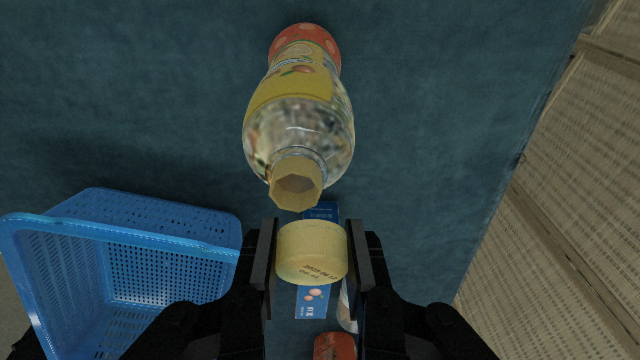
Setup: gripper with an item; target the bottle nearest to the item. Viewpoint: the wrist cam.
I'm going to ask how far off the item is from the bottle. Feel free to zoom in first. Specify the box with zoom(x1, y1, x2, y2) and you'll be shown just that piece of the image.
zoom(240, 160, 410, 330)
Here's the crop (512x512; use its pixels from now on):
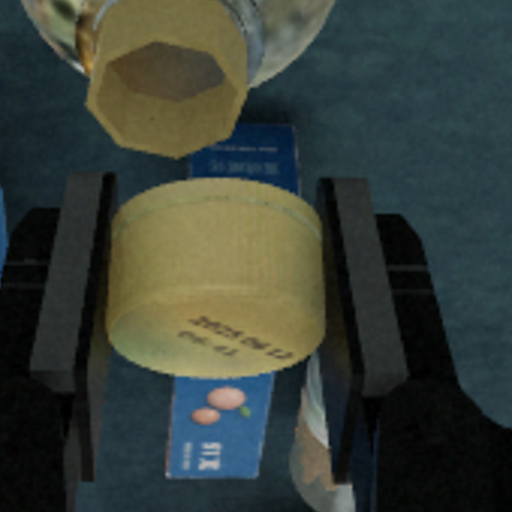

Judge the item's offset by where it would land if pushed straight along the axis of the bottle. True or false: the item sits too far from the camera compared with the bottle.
True

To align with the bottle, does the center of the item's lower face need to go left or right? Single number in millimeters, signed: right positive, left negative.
-8

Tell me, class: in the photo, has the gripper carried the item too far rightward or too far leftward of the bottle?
It has carried it too far rightward.

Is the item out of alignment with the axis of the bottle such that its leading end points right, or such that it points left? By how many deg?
0.6° left

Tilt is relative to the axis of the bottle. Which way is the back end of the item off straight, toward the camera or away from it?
Away from the camera, by 14.7°.

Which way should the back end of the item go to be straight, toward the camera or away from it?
Toward the camera, by 14.7°.

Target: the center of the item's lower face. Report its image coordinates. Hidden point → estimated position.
[216, 231]

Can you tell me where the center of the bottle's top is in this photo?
[166, 98]

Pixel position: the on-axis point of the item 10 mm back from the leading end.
[216, 295]

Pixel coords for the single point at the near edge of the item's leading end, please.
[221, 176]

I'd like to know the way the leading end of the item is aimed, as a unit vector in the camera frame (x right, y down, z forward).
[-0.01, -0.79, 0.62]

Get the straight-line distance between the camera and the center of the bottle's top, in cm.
15.1 cm

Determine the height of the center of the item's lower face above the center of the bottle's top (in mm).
19

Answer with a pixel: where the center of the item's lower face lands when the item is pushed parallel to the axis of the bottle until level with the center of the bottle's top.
[217, 143]

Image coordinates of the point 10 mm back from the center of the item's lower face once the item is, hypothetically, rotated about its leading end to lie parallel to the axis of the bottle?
[216, 285]

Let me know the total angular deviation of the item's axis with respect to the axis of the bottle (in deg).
14.7
